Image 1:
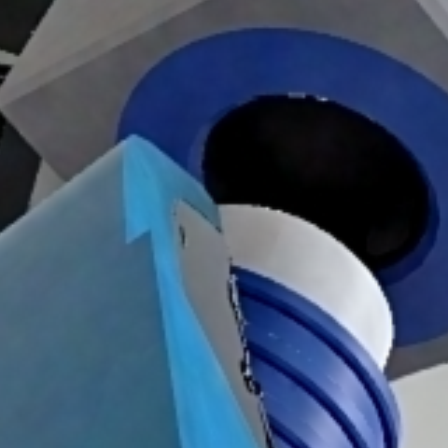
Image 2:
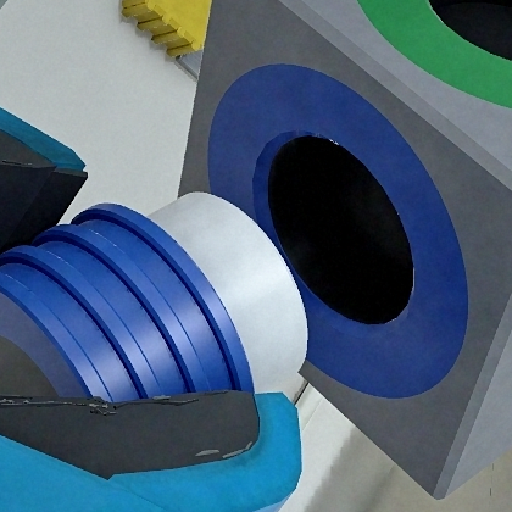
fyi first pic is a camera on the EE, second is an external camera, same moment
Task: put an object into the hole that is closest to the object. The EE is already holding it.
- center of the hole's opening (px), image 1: (310, 196)
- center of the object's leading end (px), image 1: (274, 294)
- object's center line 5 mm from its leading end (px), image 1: (262, 323)
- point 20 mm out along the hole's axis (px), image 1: (275, 302)
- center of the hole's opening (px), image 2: (330, 235)
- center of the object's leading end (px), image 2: (241, 284)
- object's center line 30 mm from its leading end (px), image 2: (81, 378)
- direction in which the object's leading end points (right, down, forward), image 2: [0.70, -0.45, 0.55]
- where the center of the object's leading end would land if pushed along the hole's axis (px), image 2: (328, 233)
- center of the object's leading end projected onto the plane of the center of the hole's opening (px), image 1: (309, 193)
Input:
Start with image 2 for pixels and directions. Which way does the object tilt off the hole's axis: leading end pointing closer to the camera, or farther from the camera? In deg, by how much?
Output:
closer, 4°
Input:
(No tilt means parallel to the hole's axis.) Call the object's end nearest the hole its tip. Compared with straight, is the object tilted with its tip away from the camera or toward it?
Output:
It's tilted with its tip toward the camera.
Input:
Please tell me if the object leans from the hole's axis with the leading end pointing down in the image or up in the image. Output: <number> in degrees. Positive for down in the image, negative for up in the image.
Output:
-1
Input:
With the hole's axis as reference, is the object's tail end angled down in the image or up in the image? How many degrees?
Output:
down, 1°
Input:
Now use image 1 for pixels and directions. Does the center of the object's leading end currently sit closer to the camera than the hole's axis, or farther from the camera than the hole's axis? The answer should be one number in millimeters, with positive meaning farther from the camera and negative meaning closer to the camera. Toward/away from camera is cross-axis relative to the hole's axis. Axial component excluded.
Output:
-0.3
